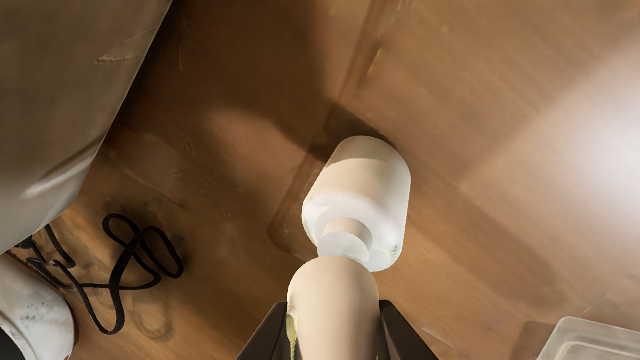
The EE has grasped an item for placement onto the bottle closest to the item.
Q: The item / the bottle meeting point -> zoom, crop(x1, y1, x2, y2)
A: crop(200, 140, 420, 360)
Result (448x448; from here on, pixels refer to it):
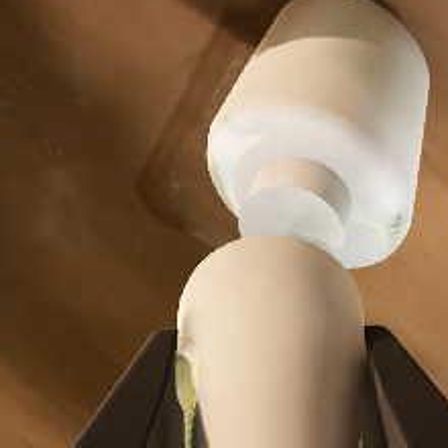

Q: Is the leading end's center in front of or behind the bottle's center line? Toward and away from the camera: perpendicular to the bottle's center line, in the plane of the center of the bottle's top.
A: Behind

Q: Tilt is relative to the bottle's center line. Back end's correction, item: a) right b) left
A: b

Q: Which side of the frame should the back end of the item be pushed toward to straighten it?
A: Left

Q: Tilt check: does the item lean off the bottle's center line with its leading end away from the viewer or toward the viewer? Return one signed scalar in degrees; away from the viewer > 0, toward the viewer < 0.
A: +10.4

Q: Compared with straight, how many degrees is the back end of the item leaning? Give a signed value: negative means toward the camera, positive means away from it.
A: -10.4°
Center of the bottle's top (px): [290, 230]
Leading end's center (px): [271, 311]
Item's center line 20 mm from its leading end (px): [270, 417]
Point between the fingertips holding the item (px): [271, 363]
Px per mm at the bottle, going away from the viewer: 5.4
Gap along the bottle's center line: 14.4 mm
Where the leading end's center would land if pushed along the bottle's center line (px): [293, 245]
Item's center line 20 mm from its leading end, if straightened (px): [230, 430]
